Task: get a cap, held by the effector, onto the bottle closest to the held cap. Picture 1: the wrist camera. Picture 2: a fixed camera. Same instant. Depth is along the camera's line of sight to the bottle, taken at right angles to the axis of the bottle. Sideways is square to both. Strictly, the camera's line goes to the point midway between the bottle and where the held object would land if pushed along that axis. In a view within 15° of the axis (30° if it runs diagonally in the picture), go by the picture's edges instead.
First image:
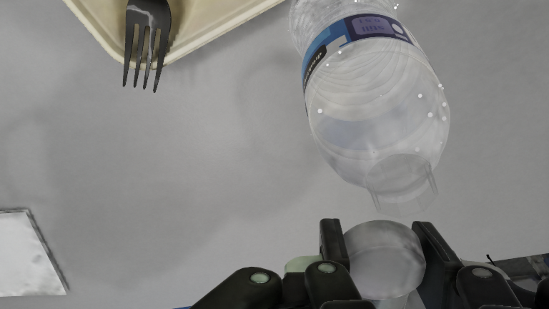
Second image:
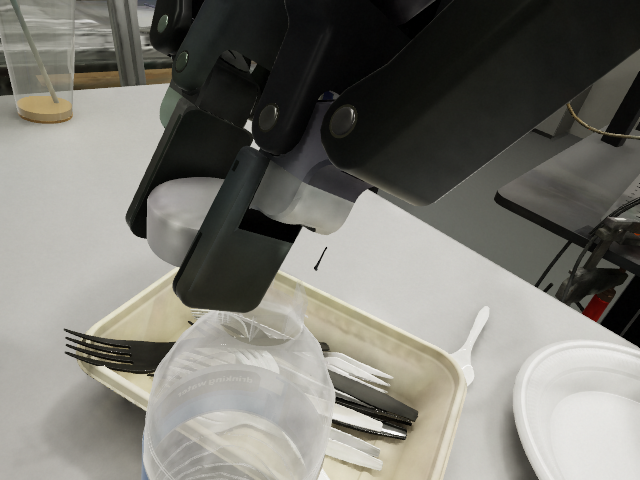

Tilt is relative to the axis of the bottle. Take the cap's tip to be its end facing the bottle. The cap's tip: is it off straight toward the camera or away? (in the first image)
Away, by 2°.

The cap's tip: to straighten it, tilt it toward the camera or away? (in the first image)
Toward, by 2°.

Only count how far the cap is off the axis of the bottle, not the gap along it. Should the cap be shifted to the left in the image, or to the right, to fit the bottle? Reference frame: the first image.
It should be shifted to the right.

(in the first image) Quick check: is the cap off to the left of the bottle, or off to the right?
It's off to the left.

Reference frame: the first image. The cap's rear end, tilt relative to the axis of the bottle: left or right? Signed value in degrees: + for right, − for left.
-3
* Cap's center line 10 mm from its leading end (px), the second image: [209, 207]

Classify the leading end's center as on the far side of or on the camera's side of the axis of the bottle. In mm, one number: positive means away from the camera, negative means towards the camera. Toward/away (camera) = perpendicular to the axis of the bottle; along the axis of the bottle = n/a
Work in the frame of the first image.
9

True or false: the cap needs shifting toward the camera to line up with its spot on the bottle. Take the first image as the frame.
True
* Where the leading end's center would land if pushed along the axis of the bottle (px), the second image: [203, 278]
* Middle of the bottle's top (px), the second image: [266, 290]
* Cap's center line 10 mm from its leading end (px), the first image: [381, 270]
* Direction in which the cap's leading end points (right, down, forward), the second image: [-0.19, 0.85, 0.49]
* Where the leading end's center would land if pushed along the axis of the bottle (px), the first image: [370, 222]
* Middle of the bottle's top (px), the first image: [405, 195]
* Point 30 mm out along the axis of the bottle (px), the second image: [284, 196]
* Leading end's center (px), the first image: [377, 247]
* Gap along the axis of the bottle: 12 mm
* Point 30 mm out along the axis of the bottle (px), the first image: [429, 262]
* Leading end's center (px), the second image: [207, 241]
